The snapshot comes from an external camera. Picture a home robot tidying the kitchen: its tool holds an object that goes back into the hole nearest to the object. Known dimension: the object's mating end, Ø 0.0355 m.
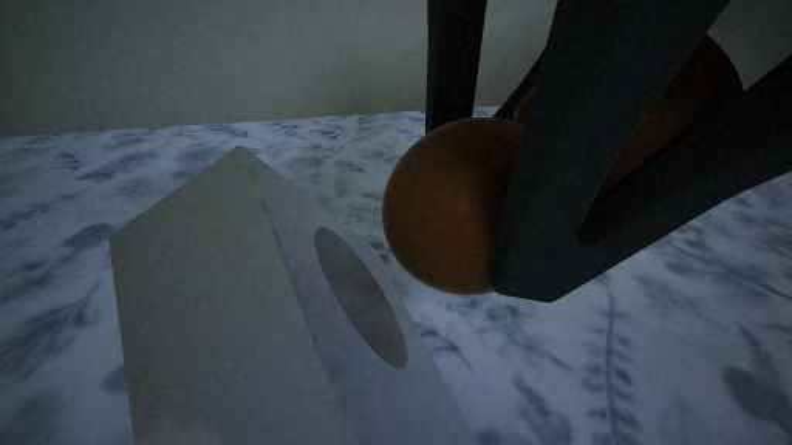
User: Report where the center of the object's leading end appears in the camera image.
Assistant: [392, 253]
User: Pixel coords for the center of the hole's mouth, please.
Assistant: [363, 294]
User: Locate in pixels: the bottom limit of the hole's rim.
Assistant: [407, 363]
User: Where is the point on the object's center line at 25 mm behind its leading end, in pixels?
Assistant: [496, 193]
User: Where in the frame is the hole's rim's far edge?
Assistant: [377, 283]
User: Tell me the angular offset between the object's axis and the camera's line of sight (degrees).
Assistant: 83
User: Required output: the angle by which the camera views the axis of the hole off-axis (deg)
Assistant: 75
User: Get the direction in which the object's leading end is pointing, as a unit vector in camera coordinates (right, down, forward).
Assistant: [-0.86, 0.50, 0.08]
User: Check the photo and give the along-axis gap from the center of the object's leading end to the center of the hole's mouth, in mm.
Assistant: 11
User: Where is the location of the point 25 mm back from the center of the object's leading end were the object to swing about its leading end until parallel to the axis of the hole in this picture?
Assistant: [493, 188]
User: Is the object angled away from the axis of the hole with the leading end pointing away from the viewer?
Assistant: no
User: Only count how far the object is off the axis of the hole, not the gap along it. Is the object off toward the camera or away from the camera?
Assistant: toward the camera
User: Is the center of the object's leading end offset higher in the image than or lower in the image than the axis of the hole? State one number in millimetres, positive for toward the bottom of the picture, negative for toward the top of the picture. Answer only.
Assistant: -4
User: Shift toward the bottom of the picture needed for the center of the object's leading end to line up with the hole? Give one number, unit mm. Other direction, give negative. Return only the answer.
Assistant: 4
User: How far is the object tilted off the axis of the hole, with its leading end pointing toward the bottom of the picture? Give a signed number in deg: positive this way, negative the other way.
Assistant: -3
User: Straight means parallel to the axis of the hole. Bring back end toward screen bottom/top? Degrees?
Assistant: Toward screen top, 3°
